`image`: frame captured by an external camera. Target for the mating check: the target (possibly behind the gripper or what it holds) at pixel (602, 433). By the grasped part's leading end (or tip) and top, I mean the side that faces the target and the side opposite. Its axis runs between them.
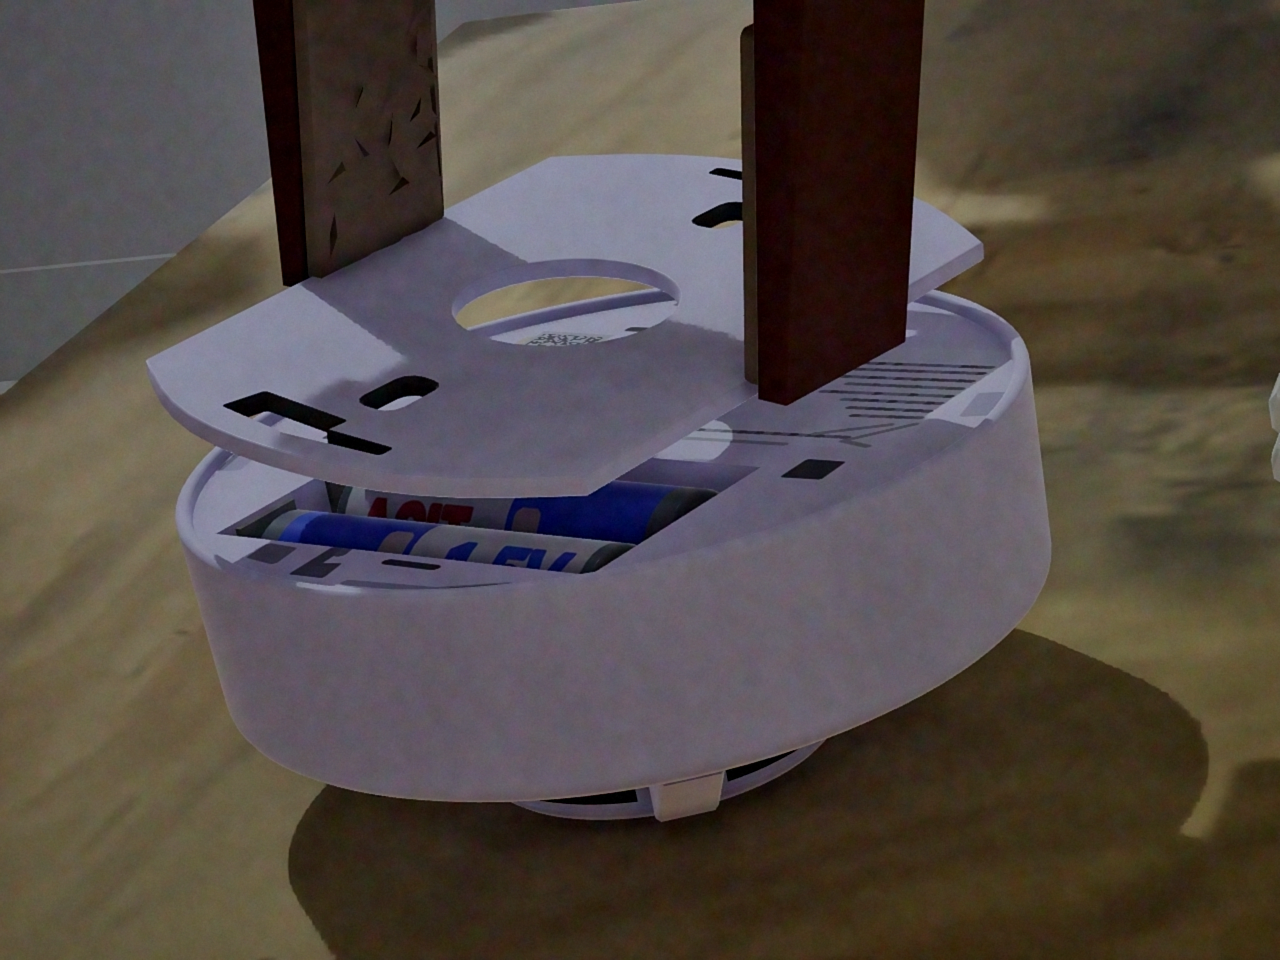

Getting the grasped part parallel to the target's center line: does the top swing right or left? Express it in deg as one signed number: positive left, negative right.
+7
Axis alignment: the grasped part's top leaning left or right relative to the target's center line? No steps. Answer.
right
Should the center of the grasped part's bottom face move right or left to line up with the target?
right
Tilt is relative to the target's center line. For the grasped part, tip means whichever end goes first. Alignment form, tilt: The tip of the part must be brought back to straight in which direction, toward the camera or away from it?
The tip must be brought back 6° toward the camera.
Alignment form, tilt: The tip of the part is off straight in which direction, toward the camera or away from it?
The tip is off straight by 6° away from the camera.
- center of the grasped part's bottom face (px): x=572, y=319
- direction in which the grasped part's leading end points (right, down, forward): [0.05, 0.91, 0.42]
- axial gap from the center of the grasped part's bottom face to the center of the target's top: 13.9 mm
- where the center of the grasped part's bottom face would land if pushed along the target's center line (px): x=595, y=436
